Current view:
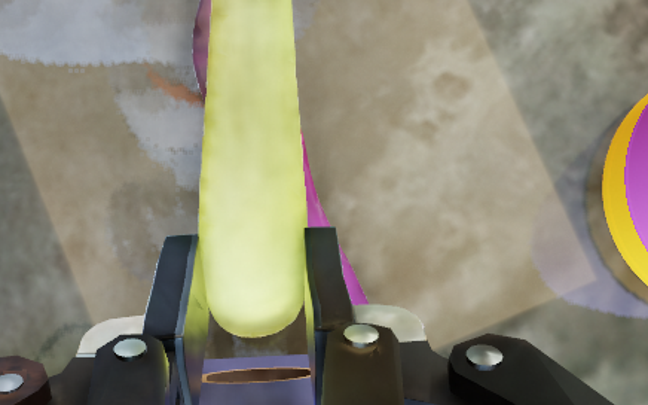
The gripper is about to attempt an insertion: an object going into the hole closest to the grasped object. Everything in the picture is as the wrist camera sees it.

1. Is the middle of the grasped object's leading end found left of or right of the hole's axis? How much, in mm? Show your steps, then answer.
Leading end at (257,335), hole at (258,375)
Gap along the axis ≈ 10.5 mm
Pushed straight in, it lands at (258,376)
Its miss has a component of 0.6 px left
Scale that way ≈ 4.38 px/mm
Offset = 0.6 / 4.38 = 0.1 mm
=> left, 0.1 mm
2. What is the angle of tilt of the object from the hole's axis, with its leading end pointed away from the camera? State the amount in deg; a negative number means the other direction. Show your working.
If it were straight, the object would be seen about 63° from end-on
It's seen about 55° from end-on
Its tail end leans 63 - 55 = 8° closer to the camera, so its leading end points farther from the camera
=> 8
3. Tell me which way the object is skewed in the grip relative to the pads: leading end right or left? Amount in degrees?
left, 1°
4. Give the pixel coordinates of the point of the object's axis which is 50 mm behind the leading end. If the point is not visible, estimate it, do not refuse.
(248,119)
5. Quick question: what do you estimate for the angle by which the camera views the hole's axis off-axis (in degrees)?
60°
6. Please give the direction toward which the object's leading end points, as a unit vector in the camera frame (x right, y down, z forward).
[0.03, 0.84, 0.54]
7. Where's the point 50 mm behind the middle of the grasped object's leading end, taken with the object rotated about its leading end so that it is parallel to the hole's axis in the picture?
(251,109)
